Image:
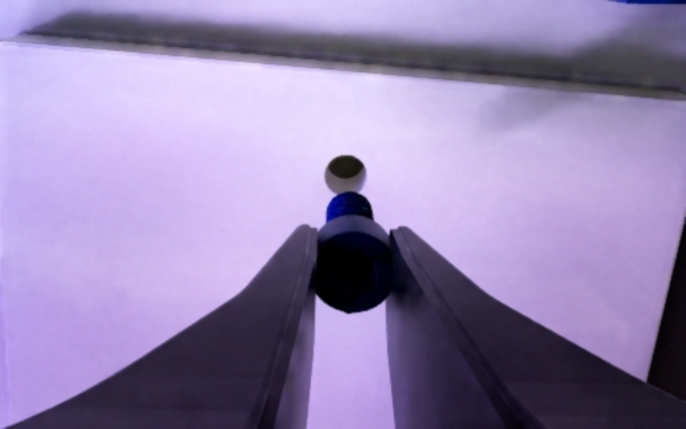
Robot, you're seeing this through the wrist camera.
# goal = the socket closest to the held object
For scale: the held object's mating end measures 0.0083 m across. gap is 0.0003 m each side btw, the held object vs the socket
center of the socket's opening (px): (346, 175)
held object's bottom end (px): (349, 212)
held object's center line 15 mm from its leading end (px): (350, 242)
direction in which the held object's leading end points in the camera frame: [0.00, -0.32, 0.95]
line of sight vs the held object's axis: 18°
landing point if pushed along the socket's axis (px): (346, 168)
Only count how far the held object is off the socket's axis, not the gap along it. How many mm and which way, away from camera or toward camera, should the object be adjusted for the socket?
1.6 mm away from the camera.
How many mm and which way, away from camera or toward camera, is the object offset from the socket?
1.6 mm toward the camera.
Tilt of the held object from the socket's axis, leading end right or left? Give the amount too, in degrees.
1° right
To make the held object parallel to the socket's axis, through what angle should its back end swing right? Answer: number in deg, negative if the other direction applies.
+1
